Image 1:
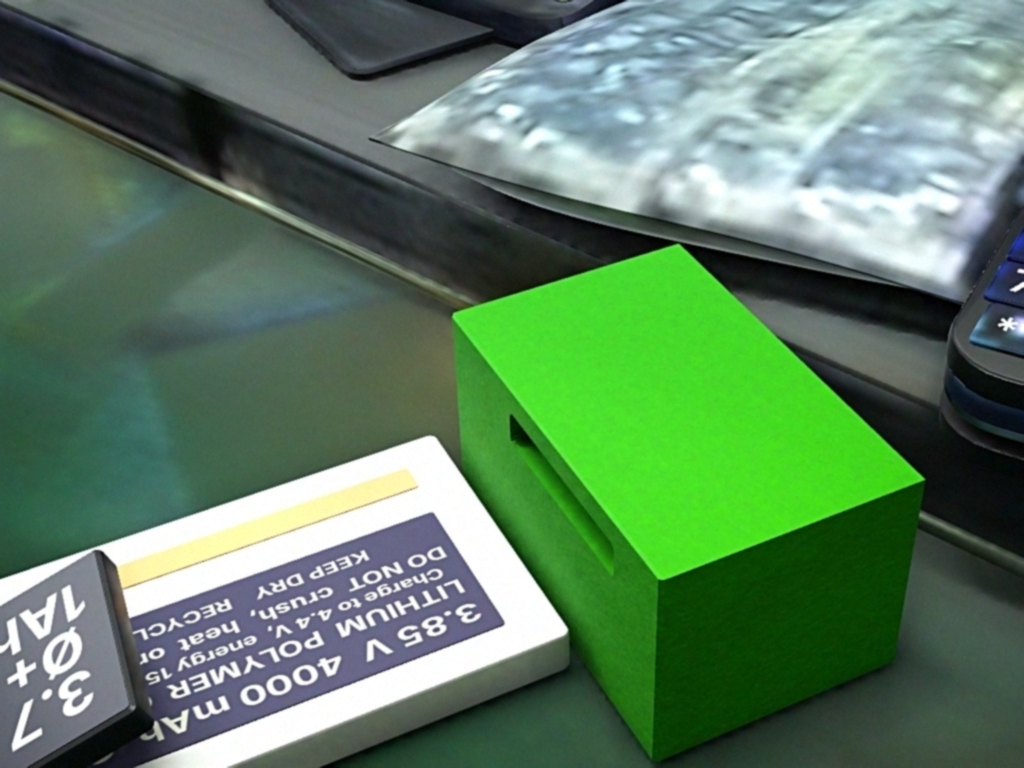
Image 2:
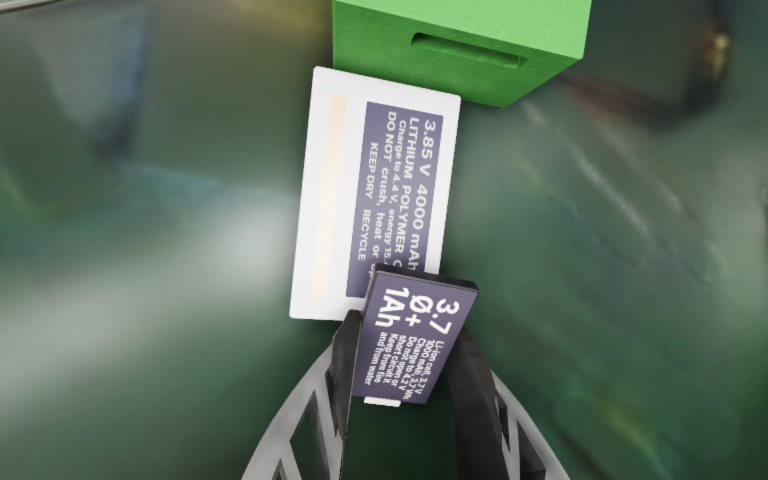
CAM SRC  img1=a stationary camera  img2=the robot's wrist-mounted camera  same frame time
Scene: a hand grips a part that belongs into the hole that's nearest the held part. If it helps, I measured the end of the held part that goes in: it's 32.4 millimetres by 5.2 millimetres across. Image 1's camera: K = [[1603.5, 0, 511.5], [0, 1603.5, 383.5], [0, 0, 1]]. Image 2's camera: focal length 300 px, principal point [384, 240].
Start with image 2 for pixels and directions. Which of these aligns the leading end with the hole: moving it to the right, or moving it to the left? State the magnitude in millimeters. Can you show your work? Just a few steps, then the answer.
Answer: Leading end at [428, 275], hole at [469, 51]
Gap along the axis ≈ 64.4 mm
Pushed straight in, it lands at [457, 50]
Its miss has a component of 11.8 px to the left
Scale that way ≈ 3.64 px/mm
Offset = 11.8 / 3.64 = 3.2 mm
=> 3.2 mm right
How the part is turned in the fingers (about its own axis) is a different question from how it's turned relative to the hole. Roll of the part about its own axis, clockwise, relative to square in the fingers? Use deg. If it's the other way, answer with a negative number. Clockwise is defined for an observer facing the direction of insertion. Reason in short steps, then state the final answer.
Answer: Across its leading end, its midline runs from [375, 265] to [478, 285]
Square in the fingers, that would run from [375, 265] to [479, 286]
So it's rolled about 0°
=> 0
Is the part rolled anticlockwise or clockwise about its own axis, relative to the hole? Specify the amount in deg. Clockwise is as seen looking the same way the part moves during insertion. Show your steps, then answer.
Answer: Across its leading end, its midline runs from [375, 265] to [478, 285]
Matched to the hole, that would run from [375, 266] to [478, 285]
So it's rolled about 1° anticlockwise
=> 1° anticlockwise
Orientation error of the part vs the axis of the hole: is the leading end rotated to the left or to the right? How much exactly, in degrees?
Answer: 12° right
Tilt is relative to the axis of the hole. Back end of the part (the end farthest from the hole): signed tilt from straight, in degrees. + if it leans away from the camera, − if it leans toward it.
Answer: 19°
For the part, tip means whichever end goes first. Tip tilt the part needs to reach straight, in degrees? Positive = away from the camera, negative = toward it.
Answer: +19°
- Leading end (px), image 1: [127, 631]
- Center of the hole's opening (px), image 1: [559, 491]
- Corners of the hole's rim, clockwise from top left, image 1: [509, 410], [614, 546], [613, 578], [510, 441]
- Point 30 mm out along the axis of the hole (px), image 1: [369, 558]
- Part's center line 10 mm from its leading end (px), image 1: [63, 669]
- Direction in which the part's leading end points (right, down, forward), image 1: [0.86, -0.51, 0.00]
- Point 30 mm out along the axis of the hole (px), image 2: [455, 159]
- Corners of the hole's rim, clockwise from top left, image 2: [415, 31], [530, 58], [516, 69], [409, 45]
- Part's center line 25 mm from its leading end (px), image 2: [404, 339]
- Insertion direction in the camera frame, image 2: [0.12, -0.99, -0.06]
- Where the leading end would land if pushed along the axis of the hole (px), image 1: [549, 482]
